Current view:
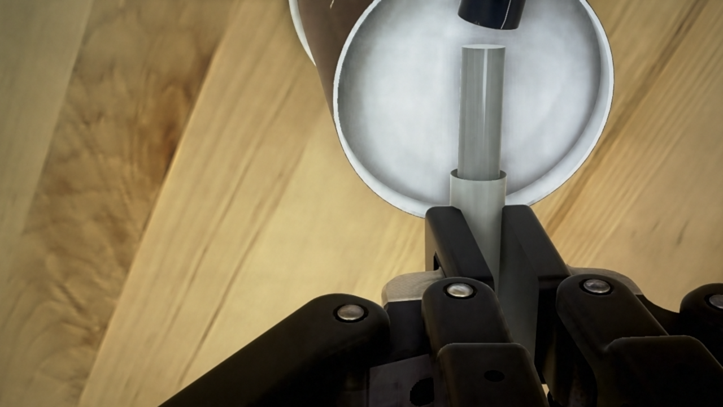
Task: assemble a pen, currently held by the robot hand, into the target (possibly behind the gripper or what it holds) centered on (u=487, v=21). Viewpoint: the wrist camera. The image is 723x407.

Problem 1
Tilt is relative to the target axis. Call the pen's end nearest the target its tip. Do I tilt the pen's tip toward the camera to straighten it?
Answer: Yes.

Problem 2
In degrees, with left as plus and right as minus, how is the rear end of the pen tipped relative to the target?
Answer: -12.0°

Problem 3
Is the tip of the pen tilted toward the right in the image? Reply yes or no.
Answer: no

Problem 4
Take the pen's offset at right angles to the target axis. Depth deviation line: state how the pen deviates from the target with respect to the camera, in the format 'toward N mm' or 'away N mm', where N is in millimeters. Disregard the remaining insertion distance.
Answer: away 1.9 mm

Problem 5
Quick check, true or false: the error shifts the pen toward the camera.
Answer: False

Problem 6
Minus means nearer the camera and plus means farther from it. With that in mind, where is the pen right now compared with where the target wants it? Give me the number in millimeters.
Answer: +1.9 mm
